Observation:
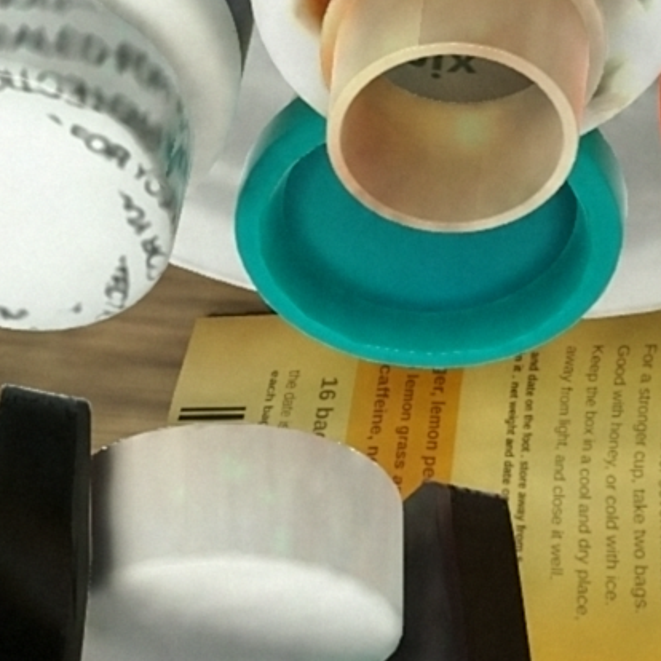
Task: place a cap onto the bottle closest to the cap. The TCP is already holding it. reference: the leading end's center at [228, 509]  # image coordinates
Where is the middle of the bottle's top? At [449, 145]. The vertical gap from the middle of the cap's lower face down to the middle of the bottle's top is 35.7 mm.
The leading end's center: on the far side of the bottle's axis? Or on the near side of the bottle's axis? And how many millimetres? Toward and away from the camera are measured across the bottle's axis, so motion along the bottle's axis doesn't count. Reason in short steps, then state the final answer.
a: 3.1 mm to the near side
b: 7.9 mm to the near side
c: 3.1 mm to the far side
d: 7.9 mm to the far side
Leading end at [228, 509], bottle at [449, 145]
Gap along the axis ≈ 35.7 mm
Pushed straight on, it lands at [294, 191]
Its miss has a component of 66.4 px to the far side
Scale that way ≈ 8.45 px/mm
Offset = 66.4 / 8.45 = 7.9 mm
Final answer: d

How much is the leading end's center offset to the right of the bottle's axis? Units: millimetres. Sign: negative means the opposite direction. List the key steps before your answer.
Leading end at [228, 509], bottle at [449, 145]
Gap along the axis ≈ 35.7 mm
Pushed straight on, it lands at [294, 191]
Its miss has a component of 145.2 px left
Scale that way ≈ 11.25 px/mm
Offset = 145.2 / 11.25 = 12.9 mm
Final answer: -12.9

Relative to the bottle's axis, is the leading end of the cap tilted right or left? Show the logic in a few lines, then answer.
Leading end at [228, 509]
10 mm back along its center line: [226, 624]
If it were straight, that would be at [205, 618]
The difference has a component of 21.2 px right
At about 13.14 px/mm, that's 21.2 / 13.14 = 1.6 mm
Its tail end leans asin(1.6 / 10) = 9° that way, so its leading end points left
Final answer: left

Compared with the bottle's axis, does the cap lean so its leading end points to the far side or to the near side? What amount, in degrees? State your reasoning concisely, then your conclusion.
If it were straight, the cap would be seen about 57° from end-on
It's seen about 61° from end-on
Its tail end leans 61 - 57 = 4° to the far side, so its leading end points to the near side
Final answer: near side, 4°

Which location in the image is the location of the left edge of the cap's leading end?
[57, 505]

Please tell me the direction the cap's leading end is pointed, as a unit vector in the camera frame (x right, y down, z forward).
[0.04, -0.89, 0.46]

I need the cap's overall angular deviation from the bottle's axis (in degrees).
10°
